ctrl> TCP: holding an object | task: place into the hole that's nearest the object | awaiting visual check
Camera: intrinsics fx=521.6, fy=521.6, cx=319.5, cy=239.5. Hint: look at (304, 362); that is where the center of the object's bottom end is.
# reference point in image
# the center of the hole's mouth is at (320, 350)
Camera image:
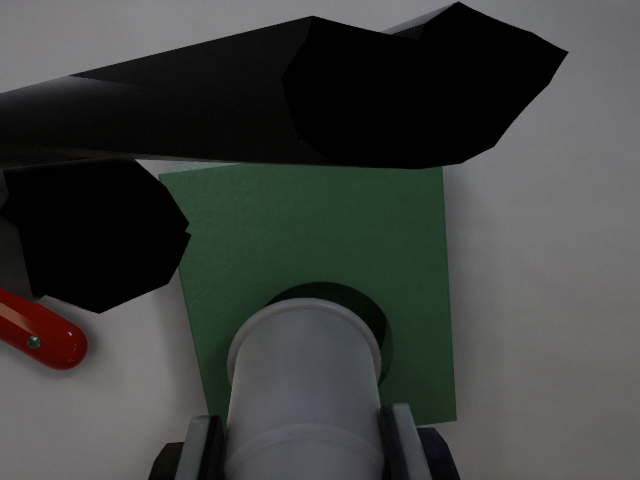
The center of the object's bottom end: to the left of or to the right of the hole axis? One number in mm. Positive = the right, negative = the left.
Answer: -5
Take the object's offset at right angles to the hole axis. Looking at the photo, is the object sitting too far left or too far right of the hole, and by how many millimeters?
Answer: Too far left, 5 mm
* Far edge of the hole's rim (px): (323, 413)
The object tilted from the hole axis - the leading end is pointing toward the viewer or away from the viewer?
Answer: Toward
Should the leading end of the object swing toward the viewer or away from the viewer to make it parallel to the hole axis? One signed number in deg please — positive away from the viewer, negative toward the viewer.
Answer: +5
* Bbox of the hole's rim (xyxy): [247, 282, 393, 413]
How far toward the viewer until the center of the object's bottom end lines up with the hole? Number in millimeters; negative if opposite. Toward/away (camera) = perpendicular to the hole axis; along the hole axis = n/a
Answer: -4
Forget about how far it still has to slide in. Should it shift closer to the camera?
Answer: No
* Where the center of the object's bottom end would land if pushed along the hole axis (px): (304, 339)
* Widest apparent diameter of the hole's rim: 146 px
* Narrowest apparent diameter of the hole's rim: 131 px
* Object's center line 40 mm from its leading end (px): (305, 459)
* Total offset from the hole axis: 7 mm
